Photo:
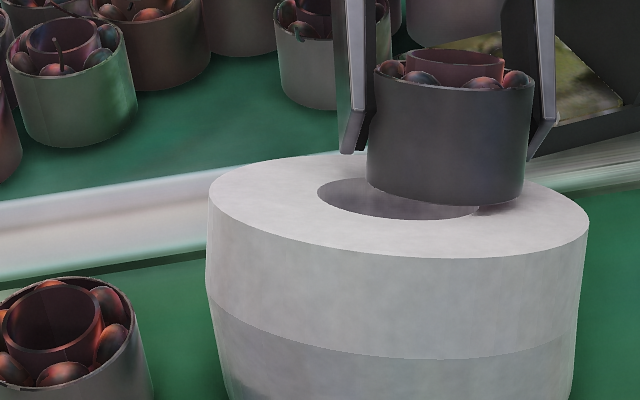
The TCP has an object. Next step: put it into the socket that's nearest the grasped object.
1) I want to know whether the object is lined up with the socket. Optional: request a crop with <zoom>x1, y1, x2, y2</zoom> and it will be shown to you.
<zoom>210, 0, 590, 380</zoom>
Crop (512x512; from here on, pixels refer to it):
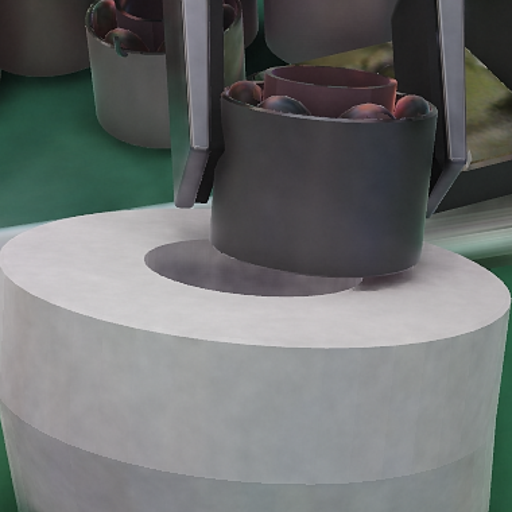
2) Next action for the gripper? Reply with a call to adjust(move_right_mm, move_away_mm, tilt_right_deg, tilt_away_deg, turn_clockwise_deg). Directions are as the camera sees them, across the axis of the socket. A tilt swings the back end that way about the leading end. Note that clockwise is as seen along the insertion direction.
adjust(-12.5, -9.4, 0, 1, 0)
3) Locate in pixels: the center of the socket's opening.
x=253, y=266
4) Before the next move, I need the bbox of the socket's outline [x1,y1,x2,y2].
[144, 238, 362, 297]
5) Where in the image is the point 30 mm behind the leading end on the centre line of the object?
x=327, y=109
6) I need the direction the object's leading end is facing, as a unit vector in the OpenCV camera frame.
[-0.06, 0.96, 0.28]
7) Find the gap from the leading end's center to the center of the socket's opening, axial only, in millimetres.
3 mm
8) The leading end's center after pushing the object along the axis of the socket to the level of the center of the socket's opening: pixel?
x=313, y=260
